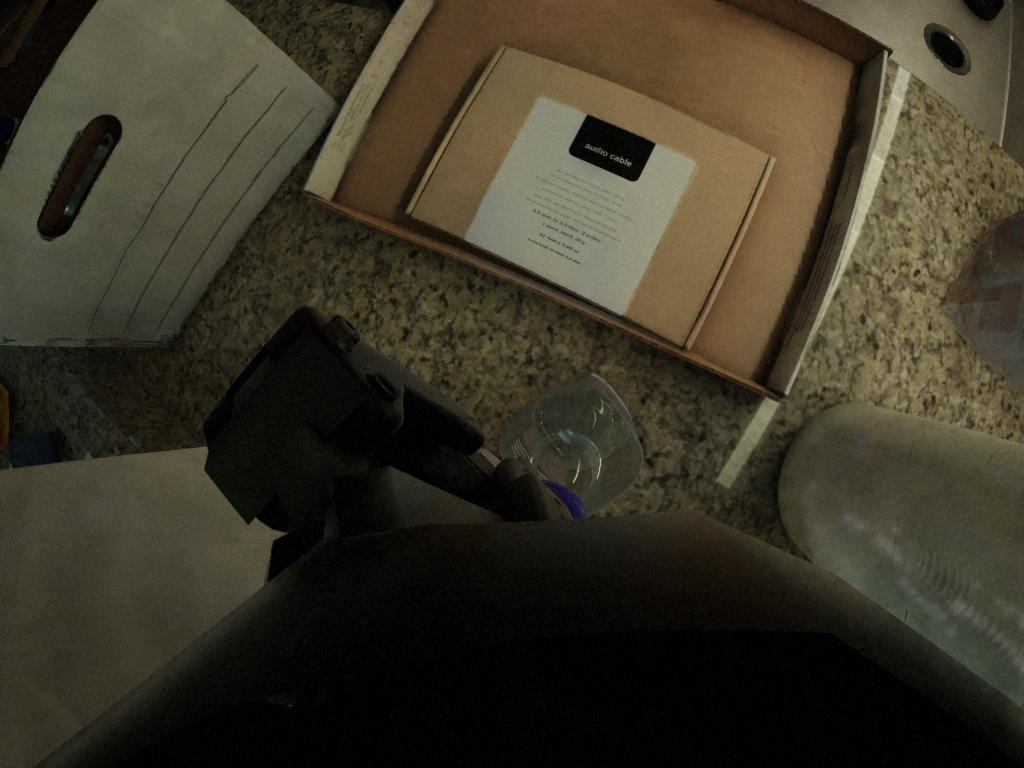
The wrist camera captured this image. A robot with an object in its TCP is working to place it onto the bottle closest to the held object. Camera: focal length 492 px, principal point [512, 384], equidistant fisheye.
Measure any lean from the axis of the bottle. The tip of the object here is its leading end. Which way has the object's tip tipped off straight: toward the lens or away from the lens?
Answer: Toward the lens, by 14°.
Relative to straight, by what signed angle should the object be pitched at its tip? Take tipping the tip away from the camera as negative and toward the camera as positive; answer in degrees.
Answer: -14°
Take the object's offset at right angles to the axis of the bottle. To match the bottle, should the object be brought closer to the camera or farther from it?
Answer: Closer
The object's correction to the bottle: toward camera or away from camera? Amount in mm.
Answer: Toward camera, 3.6 mm.
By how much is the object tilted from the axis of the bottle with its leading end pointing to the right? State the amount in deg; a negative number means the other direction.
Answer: +4
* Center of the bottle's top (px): [561, 479]
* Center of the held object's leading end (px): [545, 516]
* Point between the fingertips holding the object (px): [542, 517]
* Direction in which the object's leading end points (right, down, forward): [0.32, -0.27, 0.91]
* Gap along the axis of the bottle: 37.1 mm
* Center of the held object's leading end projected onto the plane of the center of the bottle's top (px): [557, 486]
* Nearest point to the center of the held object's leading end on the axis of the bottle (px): [551, 507]
